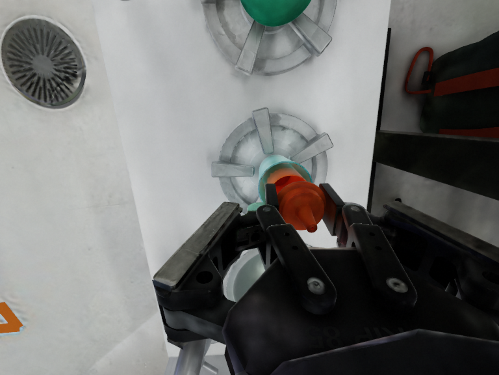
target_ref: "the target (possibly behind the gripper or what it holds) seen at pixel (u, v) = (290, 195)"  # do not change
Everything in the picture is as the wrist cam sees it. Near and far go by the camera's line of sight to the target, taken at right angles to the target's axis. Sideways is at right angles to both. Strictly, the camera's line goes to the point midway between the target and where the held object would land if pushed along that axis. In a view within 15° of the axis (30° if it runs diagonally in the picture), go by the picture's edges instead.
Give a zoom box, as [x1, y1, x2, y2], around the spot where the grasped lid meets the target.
[250, 140, 350, 240]
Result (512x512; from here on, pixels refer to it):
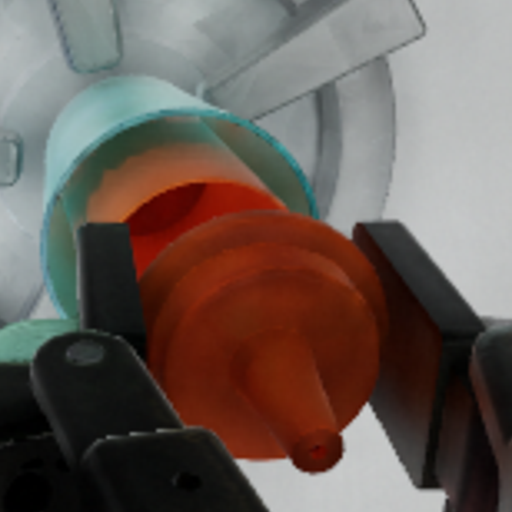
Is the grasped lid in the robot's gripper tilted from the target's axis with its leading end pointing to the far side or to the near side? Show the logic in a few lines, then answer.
If it were straight, the grasped lid would be seen about 26° from end-on
It's seen about 30° from end-on
Its back end leans 30 - 26 = 4° to the far side, so its leading end points to the near side
Final answer: Near side
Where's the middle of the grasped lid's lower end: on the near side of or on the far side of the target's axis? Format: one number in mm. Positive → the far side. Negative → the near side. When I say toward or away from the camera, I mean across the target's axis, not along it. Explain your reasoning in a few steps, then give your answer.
Leading end at (252, 331), target at (204, 284)
Gap along the axis ≈ 27.2 mm
Pushed straight on, it lands at (212, 267)
Its miss has a component of 11.1 px to the near side
Scale that way ≈ 5.86 px/mm
Offset = 11.1 / 5.86 = 1.9 mm
Final answer: -1.9
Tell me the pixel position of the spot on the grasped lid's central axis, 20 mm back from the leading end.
(293, 406)
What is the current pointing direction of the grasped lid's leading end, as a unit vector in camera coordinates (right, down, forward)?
[-0.04, -0.38, 0.93]
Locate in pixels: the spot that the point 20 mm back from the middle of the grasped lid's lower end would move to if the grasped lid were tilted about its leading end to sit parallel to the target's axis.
(290, 394)
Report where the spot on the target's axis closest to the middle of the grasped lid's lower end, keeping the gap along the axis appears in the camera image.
(242, 351)
